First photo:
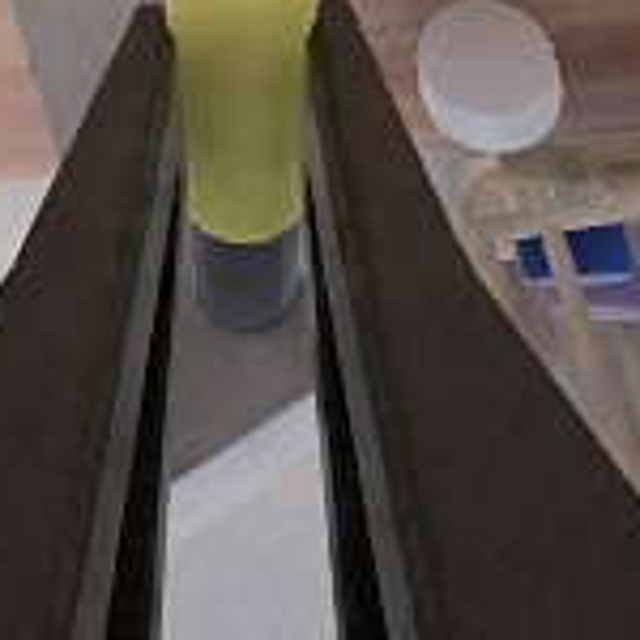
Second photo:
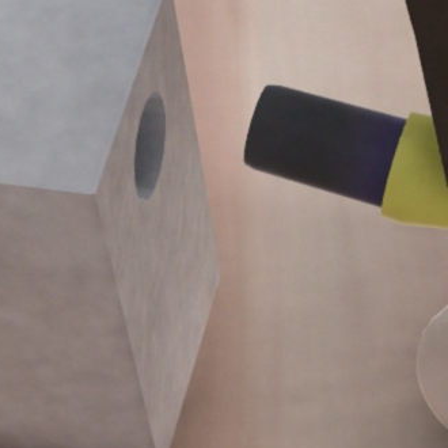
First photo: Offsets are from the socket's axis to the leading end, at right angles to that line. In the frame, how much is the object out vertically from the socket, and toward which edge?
6 mm, toward the bottom edge

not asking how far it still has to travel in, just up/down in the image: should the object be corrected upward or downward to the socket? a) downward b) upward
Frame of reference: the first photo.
b

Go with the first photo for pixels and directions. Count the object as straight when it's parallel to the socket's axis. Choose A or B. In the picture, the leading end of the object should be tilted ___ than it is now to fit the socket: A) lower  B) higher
B

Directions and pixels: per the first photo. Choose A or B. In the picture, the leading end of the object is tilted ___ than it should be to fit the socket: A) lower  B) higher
A
